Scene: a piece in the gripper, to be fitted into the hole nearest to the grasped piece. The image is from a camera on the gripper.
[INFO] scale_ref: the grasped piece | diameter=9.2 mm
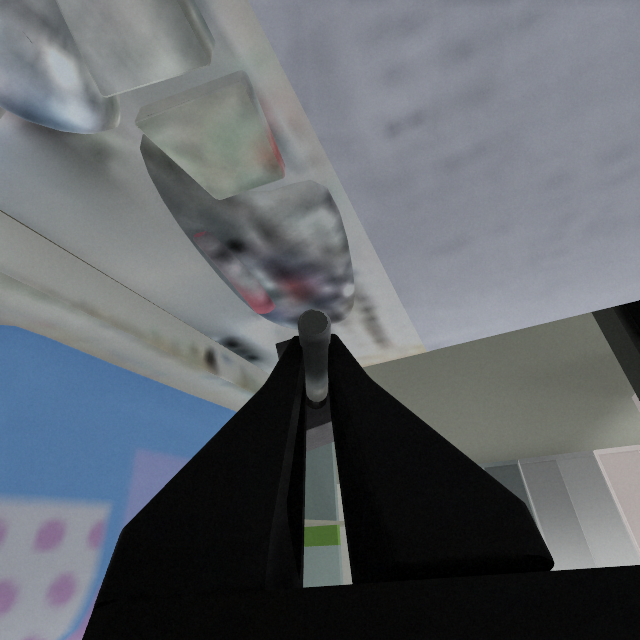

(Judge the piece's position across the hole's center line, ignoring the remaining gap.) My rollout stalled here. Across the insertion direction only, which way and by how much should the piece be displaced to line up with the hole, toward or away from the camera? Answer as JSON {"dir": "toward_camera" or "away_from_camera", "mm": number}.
{"dir": "away_from_camera", "mm": 2.5}
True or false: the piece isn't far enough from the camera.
True
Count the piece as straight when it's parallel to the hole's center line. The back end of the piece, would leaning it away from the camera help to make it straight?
Yes
